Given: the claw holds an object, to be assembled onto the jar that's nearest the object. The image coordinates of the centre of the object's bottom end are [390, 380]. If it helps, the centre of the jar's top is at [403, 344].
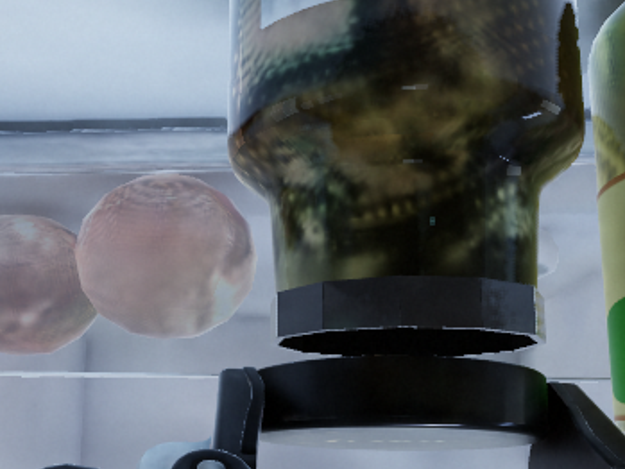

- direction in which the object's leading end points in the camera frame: [0.03, -0.96, 0.27]
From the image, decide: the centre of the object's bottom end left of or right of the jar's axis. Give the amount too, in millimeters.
left, 2.8 mm
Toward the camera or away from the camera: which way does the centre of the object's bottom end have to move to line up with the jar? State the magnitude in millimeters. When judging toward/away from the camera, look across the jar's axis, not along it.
Unclear from this view: probably between 15.0 mm toward and 2.0 mm toward. A closer look or another angle would help.
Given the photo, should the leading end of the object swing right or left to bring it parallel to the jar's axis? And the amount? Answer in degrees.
0°
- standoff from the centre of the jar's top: 6.6 mm
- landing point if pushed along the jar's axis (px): [389, 348]
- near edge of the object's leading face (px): [388, 354]
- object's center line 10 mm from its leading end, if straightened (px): [391, 430]
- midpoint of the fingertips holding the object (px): [387, 414]
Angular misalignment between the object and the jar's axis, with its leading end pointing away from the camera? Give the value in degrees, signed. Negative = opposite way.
4
